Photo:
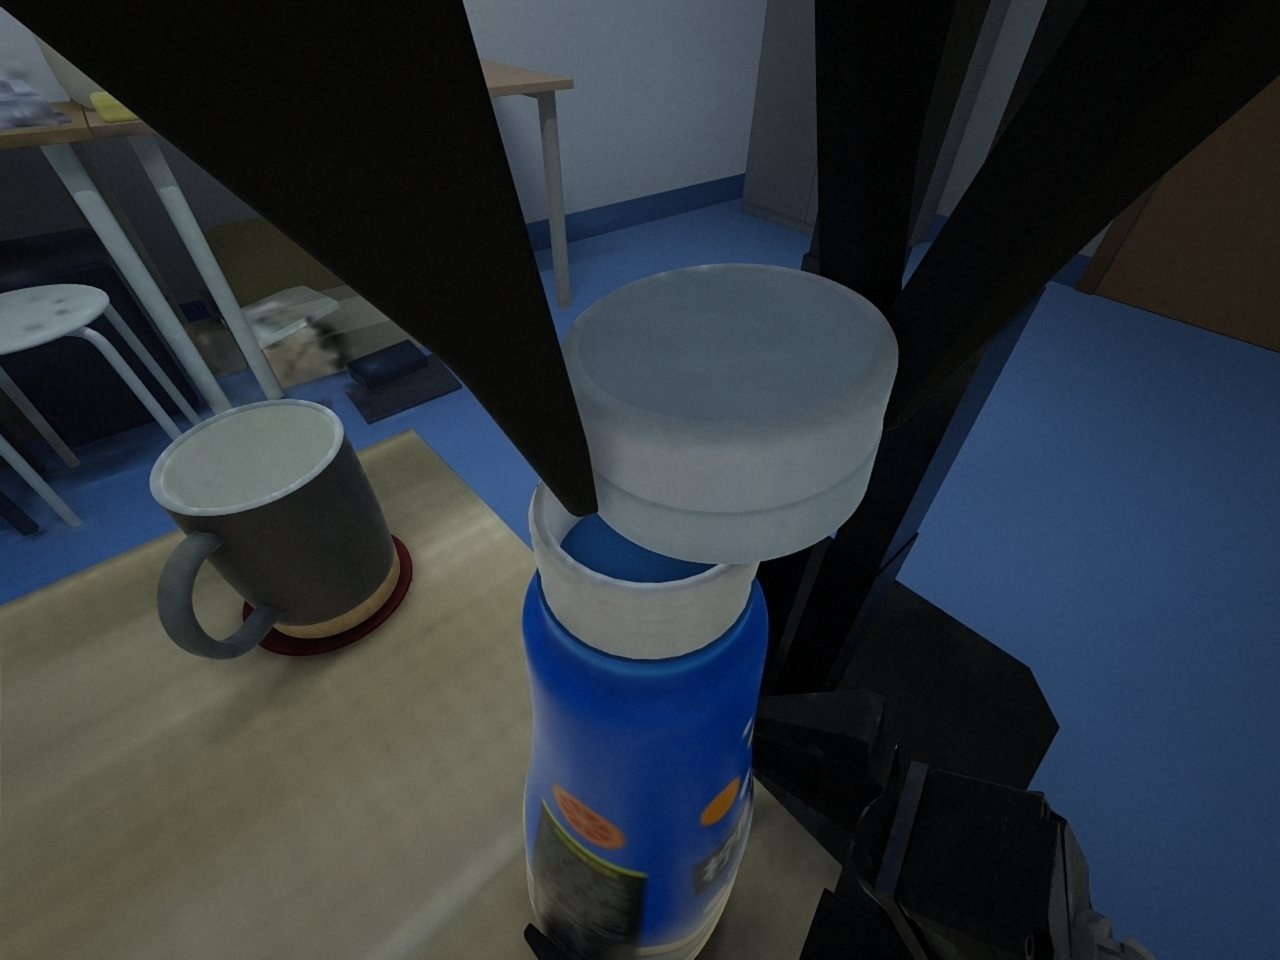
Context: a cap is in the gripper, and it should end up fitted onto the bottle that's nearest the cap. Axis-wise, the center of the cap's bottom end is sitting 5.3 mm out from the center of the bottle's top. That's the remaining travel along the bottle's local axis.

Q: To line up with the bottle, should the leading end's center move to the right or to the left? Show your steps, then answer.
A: Leading end at (719, 453), bottle at (648, 498)
Gap along the axis ≈ 5.3 mm
Pushed straight on, it lands at (716, 479)
Its miss has a component of 65.8 px to the right
Scale that way ≈ 6.68 px/mm
Offset = 65.8 / 6.68 = 9.9 mm
Answer: Left

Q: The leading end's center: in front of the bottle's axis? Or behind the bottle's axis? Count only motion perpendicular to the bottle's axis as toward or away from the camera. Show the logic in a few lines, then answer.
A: Leading end at (719, 453), bottle at (648, 498)
Gap along the axis ≈ 5.3 mm
Pushed straight on, it lands at (716, 479)
Its miss has a component of 25.0 px away from the viewer
Scale that way ≈ 4.6 px/mm
Offset = 25.0 / 4.6 = 5.4 mm
Answer: Behind

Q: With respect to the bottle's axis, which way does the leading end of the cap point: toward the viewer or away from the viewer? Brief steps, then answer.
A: Leading end at (719, 453)
20 mm back along its center line: (720, 330)
If it were straight, that would be at (737, 327)
The difference has a component of 3.1 px toward the viewer
At about 3.92 px/mm, that's 3.1 / 3.92 = 0.8 mm
Its tail end leans asin(0.8 / 20) = 2° that way, so its leading end points away from the viewer
Answer: Away

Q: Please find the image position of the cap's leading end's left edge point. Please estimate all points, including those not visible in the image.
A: (583, 452)

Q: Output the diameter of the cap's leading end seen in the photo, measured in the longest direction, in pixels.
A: 288

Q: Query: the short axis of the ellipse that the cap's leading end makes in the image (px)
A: 193
